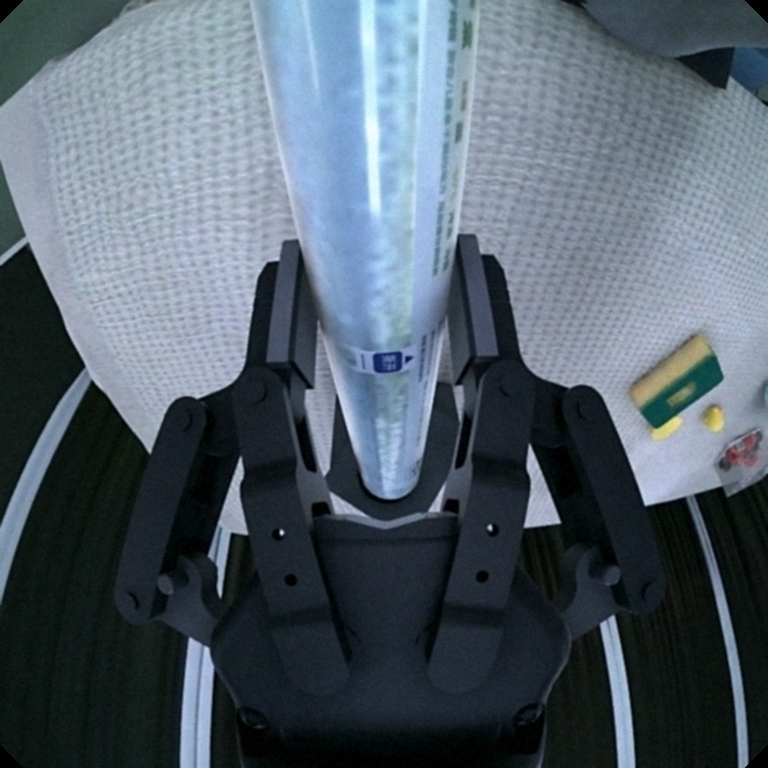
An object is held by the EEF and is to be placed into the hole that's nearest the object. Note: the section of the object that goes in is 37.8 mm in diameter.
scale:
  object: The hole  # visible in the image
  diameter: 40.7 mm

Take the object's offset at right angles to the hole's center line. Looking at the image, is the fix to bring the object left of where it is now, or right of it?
The fix is to bring it left.
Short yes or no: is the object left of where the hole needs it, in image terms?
No
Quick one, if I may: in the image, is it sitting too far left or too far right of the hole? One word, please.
right
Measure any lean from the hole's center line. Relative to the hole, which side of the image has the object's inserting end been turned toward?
Right
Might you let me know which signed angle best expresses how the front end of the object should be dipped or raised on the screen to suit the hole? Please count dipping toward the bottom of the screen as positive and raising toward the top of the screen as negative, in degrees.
-9°
